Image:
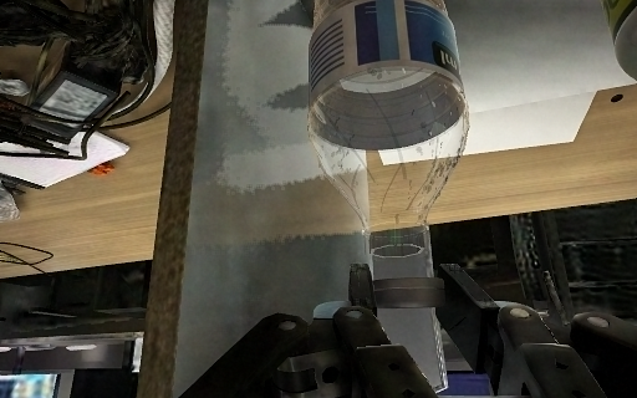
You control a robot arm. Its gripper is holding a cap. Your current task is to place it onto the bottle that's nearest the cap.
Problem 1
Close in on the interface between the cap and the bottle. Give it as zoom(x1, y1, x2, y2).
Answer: zoom(350, 210, 480, 340)
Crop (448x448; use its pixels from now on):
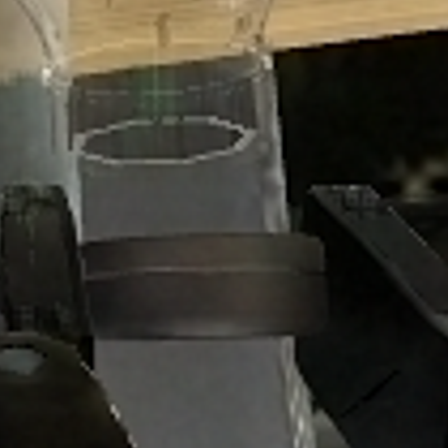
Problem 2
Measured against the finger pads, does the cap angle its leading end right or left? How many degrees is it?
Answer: left, 1°
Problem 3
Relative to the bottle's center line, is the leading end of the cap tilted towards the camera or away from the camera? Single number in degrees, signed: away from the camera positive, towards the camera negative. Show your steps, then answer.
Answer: If it were straight, the cap would be seen about 80° from end-on
It's seen about 86° from end-on
Its back end leans 86 - 80 = 6° away from the camera, so its leading end points towards the camera
Final answer: -6
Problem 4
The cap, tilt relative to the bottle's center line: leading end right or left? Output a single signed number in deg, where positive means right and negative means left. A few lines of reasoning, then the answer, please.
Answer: Leading end at (193, 243)
10 mm back along its center line: (199, 342)
If it were straight, that would be at (201, 341)
The difference has a component of 1.8 px left
At about 9.84 px/mm, that's 1.8 / 9.84 = 0.2 mm
Its back end leans asin(0.2 / 10) = 1° that way, so its leading end points right
Final answer: 1
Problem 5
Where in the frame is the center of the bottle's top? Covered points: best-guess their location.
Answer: (161, 142)
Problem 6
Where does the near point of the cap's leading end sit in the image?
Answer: (193, 233)
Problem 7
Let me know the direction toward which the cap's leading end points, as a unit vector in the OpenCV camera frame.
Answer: [-0.02, -0.97, 0.25]
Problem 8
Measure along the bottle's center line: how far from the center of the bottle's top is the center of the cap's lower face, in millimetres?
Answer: 11.9 mm
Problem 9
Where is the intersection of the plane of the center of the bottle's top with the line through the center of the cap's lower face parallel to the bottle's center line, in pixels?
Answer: (183, 132)
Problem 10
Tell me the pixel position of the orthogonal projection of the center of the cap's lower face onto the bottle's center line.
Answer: (170, 251)
